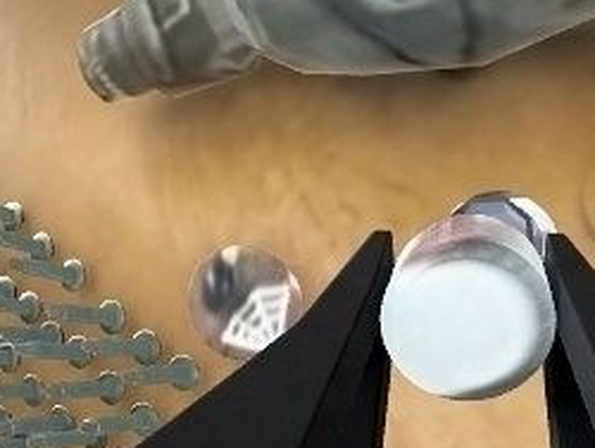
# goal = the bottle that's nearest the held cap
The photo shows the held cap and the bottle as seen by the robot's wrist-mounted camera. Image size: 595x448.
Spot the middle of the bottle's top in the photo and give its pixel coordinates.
(489, 238)

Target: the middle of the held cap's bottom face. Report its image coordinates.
(469, 288)

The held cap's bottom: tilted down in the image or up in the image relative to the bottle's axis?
Up

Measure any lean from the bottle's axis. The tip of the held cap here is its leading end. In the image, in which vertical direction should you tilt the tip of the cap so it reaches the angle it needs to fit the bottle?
Down

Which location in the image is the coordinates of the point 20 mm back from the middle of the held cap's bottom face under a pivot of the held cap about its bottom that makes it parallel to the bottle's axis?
(453, 281)

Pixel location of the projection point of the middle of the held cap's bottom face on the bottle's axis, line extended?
(472, 211)

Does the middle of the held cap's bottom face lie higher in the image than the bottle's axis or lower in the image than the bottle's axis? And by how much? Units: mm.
Lower, 14 mm

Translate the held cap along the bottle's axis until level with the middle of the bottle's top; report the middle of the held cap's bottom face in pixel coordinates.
(488, 296)

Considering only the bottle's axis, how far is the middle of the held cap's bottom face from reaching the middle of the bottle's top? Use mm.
Can't tell exactly when looking along the axis: about 35 to 52 mm. A side view would help.

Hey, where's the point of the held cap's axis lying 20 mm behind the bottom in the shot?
(467, 327)

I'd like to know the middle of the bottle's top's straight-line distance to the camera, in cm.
15.4 cm

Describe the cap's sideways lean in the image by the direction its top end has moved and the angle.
Right, 6°

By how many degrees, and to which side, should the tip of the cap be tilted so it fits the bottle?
6° to the right
